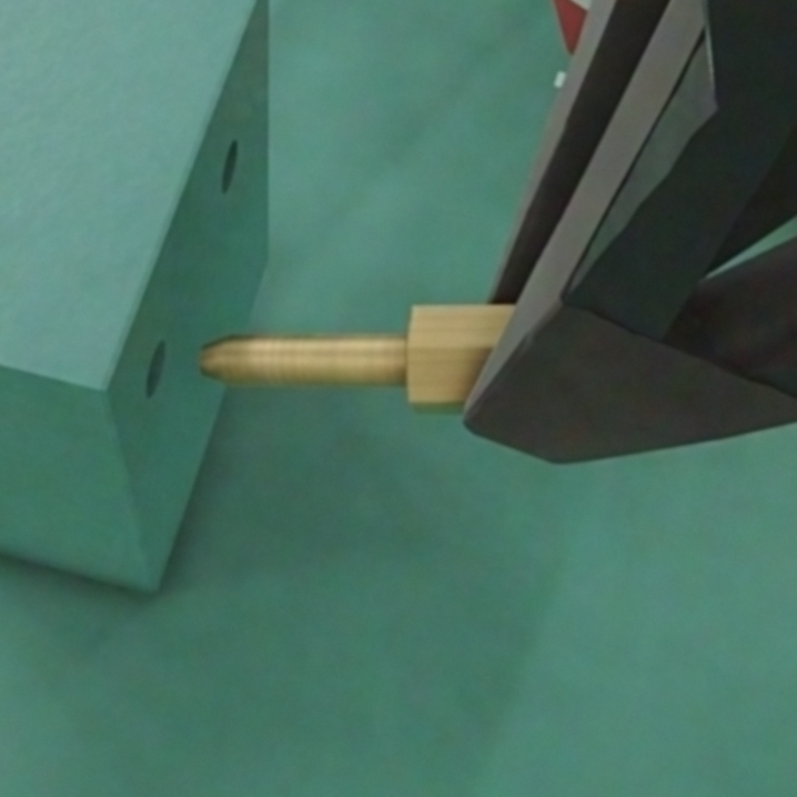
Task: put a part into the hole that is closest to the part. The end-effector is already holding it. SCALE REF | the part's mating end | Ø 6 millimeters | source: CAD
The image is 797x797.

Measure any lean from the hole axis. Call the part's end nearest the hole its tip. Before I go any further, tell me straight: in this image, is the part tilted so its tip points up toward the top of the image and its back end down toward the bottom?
No
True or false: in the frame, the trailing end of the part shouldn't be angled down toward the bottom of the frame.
False
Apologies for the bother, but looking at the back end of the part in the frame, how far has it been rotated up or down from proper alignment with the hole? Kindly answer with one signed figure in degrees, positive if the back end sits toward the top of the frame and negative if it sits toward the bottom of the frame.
+13.1°
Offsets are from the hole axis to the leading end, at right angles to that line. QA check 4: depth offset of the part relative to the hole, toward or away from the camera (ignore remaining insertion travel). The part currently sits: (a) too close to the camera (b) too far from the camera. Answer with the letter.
b
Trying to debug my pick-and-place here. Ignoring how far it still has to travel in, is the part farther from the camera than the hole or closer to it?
Farther
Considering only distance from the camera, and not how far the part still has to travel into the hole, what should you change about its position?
Move it closer to the camera
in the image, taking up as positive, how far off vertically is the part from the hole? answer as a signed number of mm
+2.3 mm
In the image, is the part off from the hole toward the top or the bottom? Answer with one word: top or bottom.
top
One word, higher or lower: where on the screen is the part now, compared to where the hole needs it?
higher
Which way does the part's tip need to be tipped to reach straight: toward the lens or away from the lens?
Toward the lens, by 8.9°.
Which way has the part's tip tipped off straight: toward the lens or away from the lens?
Away from the lens, by 8.9°.
